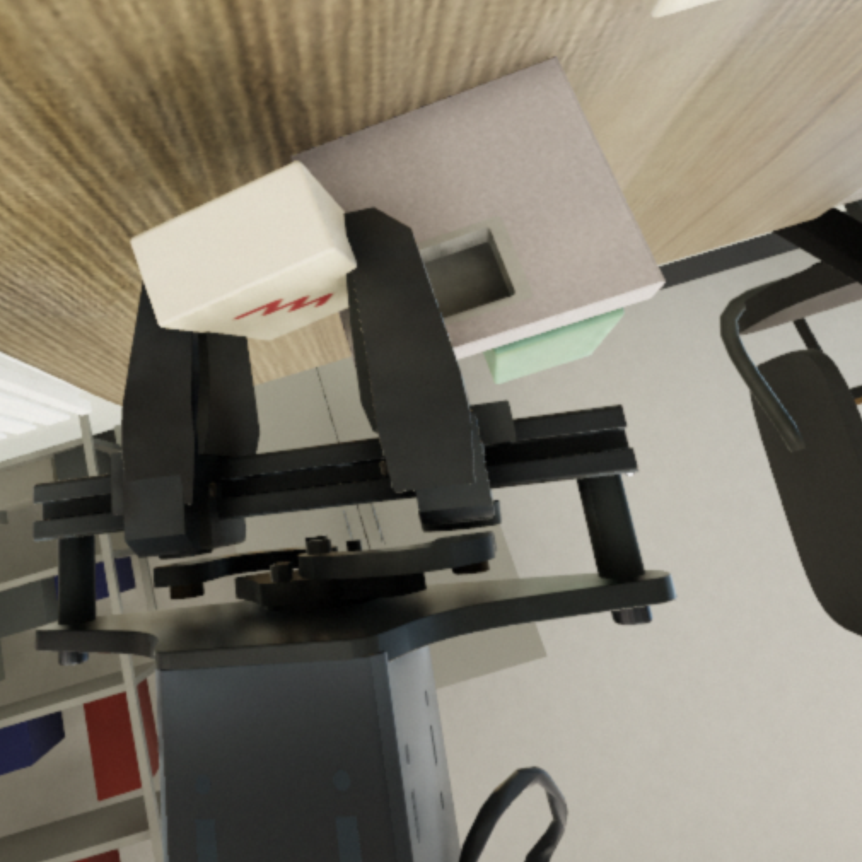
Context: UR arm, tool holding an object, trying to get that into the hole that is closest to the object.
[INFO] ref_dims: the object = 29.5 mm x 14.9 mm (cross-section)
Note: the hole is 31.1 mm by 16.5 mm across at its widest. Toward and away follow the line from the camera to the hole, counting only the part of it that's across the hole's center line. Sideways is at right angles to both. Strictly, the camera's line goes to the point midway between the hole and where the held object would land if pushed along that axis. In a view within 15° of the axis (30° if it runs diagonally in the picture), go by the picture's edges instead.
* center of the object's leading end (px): (315, 286)
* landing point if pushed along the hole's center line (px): (317, 289)
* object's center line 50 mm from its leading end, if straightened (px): (248, 210)
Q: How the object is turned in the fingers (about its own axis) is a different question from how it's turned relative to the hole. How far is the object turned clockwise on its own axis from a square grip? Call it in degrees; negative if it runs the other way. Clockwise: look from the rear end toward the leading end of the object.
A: -13
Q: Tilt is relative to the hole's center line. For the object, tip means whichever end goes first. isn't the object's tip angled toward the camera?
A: no
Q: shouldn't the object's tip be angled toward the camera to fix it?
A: yes
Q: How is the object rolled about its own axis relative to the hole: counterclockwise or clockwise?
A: counterclockwise
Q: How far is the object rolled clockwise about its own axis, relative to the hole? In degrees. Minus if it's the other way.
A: -4
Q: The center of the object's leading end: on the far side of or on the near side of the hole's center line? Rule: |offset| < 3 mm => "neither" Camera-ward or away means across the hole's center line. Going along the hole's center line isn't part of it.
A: far side
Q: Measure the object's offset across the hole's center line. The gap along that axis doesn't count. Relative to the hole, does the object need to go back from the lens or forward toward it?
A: Forward toward the lens, 12 mm.
